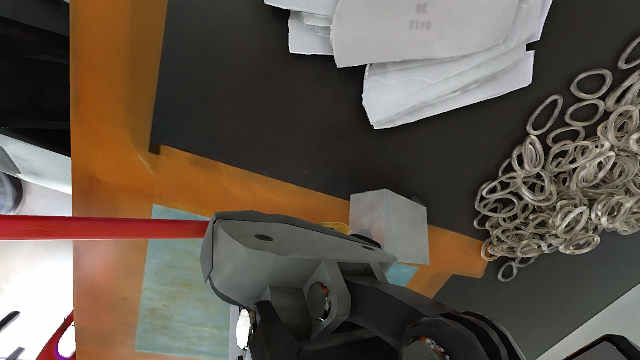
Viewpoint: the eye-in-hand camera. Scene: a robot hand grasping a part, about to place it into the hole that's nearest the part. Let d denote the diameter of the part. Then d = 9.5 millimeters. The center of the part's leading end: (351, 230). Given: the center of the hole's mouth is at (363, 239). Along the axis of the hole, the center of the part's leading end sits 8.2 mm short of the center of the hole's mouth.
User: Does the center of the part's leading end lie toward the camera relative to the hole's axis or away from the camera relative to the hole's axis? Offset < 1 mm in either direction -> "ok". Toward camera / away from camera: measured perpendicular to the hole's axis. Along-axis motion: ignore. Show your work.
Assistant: Leading end at (351, 230), hole at (363, 239)
Gap along the axis ≈ 8.2 mm
Pushed straight in, it lands at (360, 232)
Its miss has a component of 5.0 px away from the camera
Scale that way ≈ 1.27 px/mm
Offset = 5.0 / 1.27 = 3.9 mm
Answer: away
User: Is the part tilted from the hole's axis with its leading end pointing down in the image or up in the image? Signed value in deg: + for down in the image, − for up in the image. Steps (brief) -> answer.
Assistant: Leading end at (351, 230)
50 mm back along its center line: (283, 229)
If it were straight, that would be at (284, 215)
The difference has a component of 14.2 px down in the image
At about 2.13 px/mm, that's 14.2 / 2.13 = 6.7 mm
Its rear end leans asin(6.7 / 50) = 8° that way, so its leading end points up in the image
Answer: -8
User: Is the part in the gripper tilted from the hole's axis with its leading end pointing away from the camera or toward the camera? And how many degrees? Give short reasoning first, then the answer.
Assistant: If it were straight, the part would be seen about 41° from end-on
It's seen about 40° from end-on
Its rear end leans 41 - 40 = 1° toward the camera, so its leading end points away from the camera
Answer: away, 1°
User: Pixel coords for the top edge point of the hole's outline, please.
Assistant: (365, 228)
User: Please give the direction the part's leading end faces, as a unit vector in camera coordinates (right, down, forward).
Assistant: [0.74, 0.15, 0.65]
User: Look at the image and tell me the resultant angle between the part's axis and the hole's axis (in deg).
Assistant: 8°
